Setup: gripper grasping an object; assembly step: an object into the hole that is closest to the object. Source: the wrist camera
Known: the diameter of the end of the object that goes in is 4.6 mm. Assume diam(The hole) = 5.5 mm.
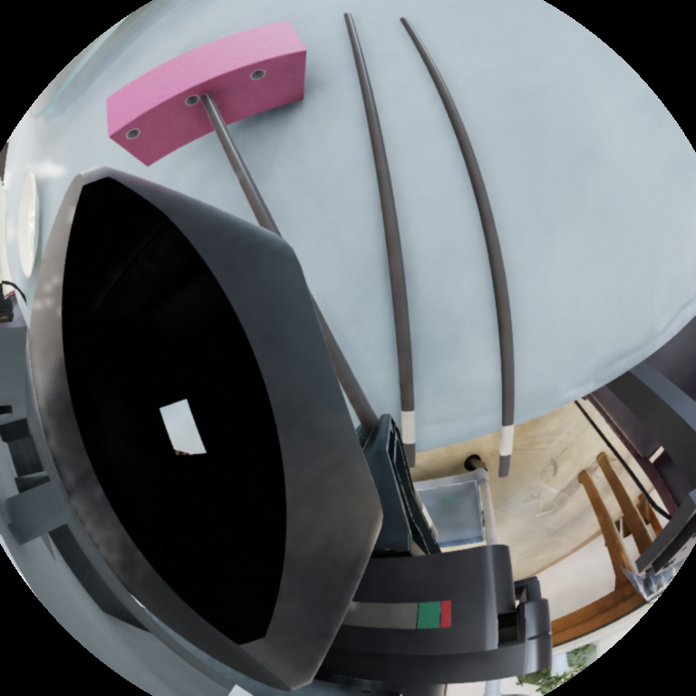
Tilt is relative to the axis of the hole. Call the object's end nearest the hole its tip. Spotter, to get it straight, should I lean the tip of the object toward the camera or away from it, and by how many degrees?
Away from the camera, 3°

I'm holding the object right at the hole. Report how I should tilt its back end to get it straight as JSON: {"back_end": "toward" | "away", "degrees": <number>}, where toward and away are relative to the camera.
{"back_end": "toward", "degrees": 3}

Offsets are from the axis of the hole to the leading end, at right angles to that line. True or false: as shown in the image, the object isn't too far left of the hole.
True

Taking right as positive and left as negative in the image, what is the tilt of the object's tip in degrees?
-5°

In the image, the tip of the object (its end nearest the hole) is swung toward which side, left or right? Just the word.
left

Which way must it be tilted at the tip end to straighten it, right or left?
right
